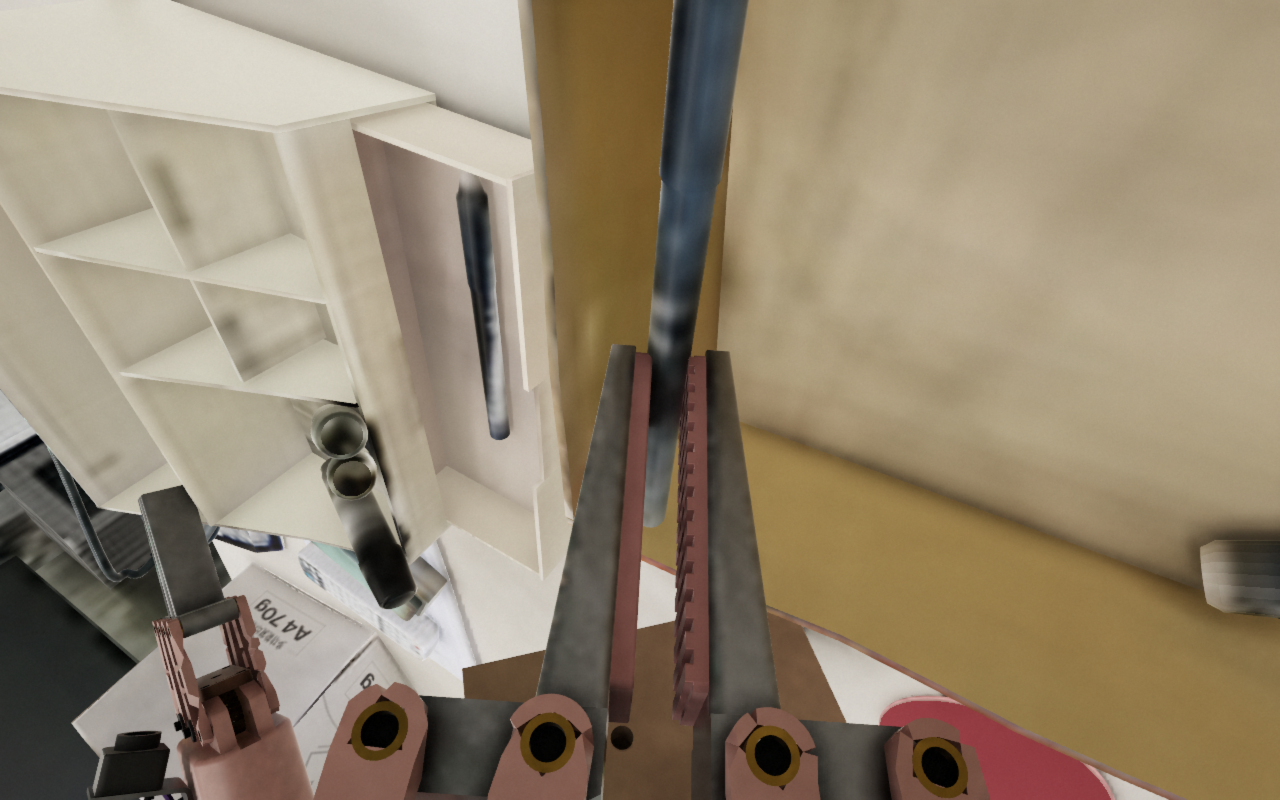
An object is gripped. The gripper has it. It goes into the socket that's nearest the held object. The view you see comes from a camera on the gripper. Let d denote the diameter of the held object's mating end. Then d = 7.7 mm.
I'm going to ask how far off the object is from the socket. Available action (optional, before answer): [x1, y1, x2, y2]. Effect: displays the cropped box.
[330, 270, 860, 800]
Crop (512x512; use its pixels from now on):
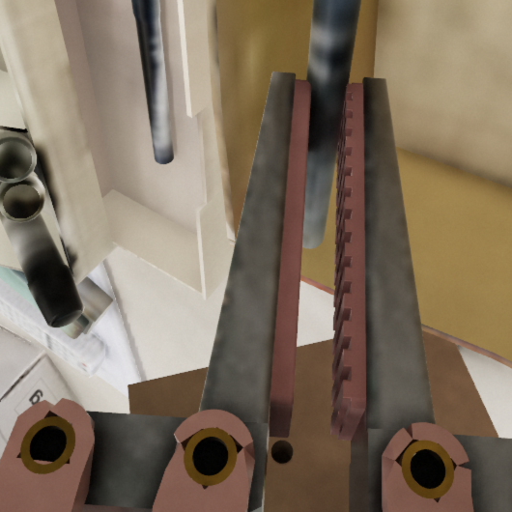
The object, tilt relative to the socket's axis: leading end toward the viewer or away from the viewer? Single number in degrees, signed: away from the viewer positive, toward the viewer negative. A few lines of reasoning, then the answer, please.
Leading end at [308, 237]
50 mm back along its center line: [324, 109]
If it were straight, that would be at [327, 89]
The difference has a component of 19.0 px toward the viewer
At about 3.38 px/mm, that's 19.0 / 3.38 = 5.6 mm
Its rear end leans asin(5.6 / 50) = 6° that way, so its leading end points away from the viewer
Answer: 6
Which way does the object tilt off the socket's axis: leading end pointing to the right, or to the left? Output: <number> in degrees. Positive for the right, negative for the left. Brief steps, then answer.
Leading end at [308, 237]
50 mm back along its center line: [324, 109]
If it were straight, that would be at [327, 89]
The difference has a component of 1.2 px to the left
At about 5.07 px/mm, that's 1.2 / 5.07 = 0.2 mm
Its rear end leans asin(0.2 / 50) = 0° that way
Answer: 0
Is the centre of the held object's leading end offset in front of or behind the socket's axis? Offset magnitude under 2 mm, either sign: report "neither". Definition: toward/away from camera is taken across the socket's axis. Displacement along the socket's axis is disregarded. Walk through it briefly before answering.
Leading end at [308, 237], socket at [282, 451]
Gap along the axis ≈ 125.4 mm
Pushed straight in, it lands at [284, 427]
Its miss has a component of 24.5 px away from the viewer
Scale that way ≈ 2.72 px/mm
Offset = 24.5 / 2.72 = 9.0 mm
Answer: behind
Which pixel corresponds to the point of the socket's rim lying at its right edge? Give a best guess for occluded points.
[293, 453]
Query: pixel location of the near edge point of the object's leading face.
[306, 250]
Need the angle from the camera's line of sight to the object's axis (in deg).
30°
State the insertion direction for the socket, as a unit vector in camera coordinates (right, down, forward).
[-0.07, 0.71, 0.70]
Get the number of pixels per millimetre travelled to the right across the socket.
2.6
